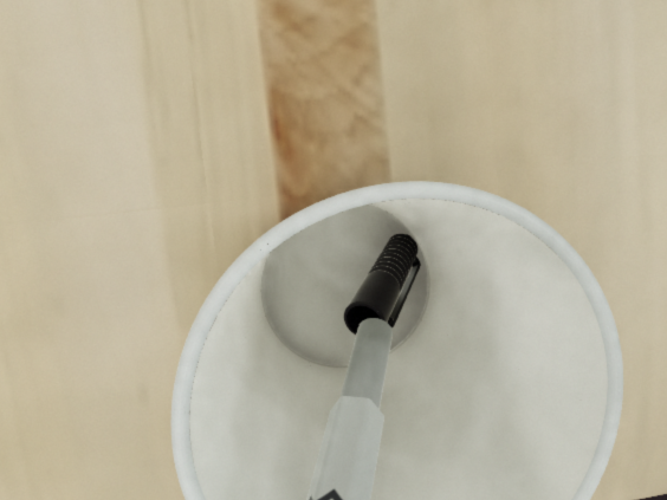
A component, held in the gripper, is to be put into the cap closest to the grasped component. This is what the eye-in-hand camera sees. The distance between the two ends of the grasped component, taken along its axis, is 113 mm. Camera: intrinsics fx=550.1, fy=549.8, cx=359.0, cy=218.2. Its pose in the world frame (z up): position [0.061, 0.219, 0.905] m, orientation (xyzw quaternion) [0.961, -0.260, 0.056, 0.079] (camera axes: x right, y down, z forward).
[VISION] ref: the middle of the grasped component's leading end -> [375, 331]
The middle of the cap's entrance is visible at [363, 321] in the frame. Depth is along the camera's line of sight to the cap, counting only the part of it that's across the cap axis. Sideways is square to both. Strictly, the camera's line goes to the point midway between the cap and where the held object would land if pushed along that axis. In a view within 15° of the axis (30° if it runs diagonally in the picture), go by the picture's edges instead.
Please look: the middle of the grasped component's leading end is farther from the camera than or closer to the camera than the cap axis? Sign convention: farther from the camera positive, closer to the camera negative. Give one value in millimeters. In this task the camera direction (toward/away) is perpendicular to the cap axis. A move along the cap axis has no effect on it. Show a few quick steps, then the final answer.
Leading end at [375, 331], cap at [363, 321]
Gap along the axis ≈ 12.5 mm
Pushed straight in, it lands at [388, 304]
Its miss has a component of 25.8 px closer to the camera
Scale that way ≈ 2.84 px/mm
Offset = 25.8 / 2.84 = 9.1 mm
Answer: -9.1

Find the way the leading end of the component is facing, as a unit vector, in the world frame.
[0.45, 0.17, -0.88]

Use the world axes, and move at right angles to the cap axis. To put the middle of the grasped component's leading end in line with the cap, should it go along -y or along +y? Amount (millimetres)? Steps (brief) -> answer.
Move right ≈ -4.0 mm, along [0.53, -0.80, 0.29]
Move farther from the camera ≈ 9.1 mm, along [-0.66, -0.60, -0.45]
y: -4.0 × -0.8 + 9.1 × -0.6 = -2.3 mm
Answer: 2.3 mm -y

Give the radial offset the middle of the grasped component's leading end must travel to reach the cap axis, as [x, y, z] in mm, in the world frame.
[-8.1, -2.2, -5.2]

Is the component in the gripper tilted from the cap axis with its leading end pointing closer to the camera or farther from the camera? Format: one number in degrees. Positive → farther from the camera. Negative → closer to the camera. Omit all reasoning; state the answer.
0
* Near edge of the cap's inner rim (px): [370, 308]
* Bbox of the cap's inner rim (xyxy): [346, 305, 381, 336]
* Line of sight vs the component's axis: 41°
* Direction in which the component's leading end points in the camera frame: [0.17, -0.48, 0.86]
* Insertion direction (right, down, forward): [0.31, -0.41, 0.86]
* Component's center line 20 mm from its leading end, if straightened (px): [349, 384]
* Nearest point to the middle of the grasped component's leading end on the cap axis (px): [349, 348]
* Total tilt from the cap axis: 9°
